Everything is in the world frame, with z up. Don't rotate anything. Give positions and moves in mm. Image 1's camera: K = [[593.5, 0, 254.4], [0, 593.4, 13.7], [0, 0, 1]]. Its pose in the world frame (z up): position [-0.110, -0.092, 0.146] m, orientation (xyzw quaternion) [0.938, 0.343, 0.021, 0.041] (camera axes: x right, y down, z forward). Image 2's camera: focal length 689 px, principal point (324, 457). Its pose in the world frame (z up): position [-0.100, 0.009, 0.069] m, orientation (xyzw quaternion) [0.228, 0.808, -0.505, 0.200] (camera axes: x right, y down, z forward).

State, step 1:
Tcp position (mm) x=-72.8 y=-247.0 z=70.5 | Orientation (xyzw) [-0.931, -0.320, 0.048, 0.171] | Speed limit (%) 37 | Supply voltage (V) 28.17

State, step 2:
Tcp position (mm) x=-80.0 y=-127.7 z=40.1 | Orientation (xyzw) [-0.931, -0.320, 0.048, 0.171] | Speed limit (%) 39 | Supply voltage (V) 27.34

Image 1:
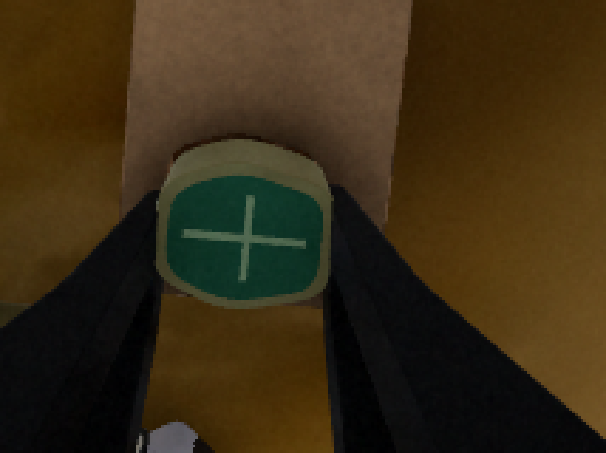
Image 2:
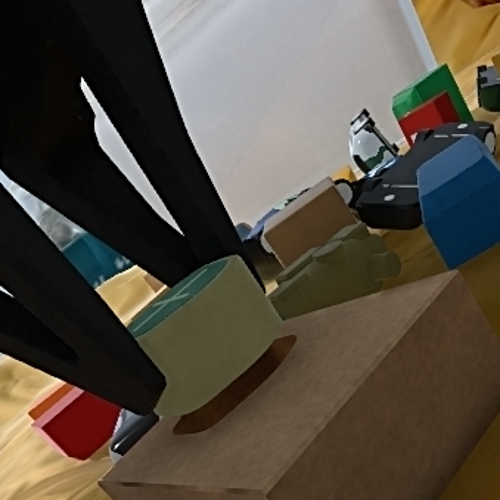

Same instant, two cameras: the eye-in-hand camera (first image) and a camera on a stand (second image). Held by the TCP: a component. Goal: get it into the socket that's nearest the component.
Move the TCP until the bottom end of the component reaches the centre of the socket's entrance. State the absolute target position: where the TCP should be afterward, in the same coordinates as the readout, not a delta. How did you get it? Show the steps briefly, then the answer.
Now at x=-80.0 y=-127.7 z=40.1
Move by x=-0.1 y=-0.9 z=-4.8
x: -80.0 - 0.1 = -80.1
y: -127.7 - 0.9 = -128.6
z: 40.1 - 4.8 = 35.3
Answer: x=-80.1 y=-128.6 z=35.3
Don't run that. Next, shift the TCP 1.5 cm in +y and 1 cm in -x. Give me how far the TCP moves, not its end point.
x=-10.0 y=15.0 z=0.0
